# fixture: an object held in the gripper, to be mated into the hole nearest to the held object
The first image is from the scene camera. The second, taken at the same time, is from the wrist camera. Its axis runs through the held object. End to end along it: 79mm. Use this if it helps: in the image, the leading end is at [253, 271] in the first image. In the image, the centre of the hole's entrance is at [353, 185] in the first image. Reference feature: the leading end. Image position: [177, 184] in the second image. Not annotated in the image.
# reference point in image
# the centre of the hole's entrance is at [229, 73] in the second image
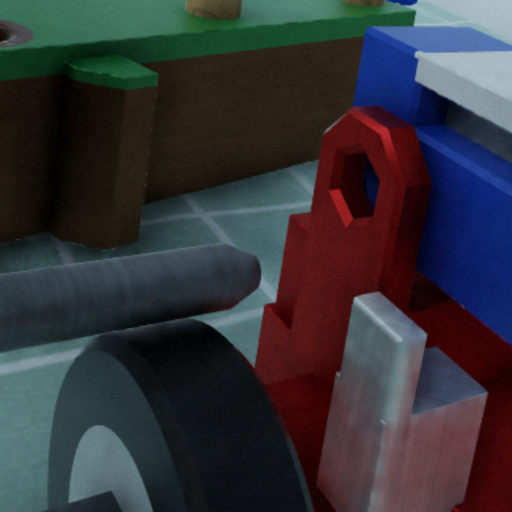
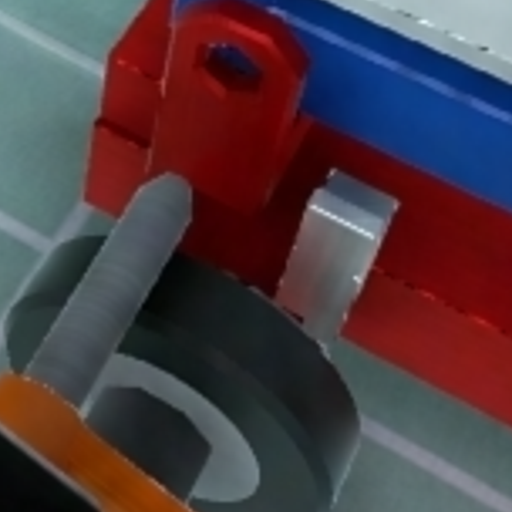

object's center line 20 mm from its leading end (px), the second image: [108, 297]
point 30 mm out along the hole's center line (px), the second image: [125, 237]
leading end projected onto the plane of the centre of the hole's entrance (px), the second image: [218, 117]
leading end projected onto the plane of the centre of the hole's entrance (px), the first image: [340, 255]

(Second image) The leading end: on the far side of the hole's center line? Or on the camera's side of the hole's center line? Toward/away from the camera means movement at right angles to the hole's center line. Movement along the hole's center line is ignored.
far side

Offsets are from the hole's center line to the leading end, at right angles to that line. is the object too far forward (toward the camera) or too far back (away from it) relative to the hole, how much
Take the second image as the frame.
too far back, 10.0 mm

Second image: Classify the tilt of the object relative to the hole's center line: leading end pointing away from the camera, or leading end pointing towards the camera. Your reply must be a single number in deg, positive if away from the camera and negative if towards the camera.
1.2
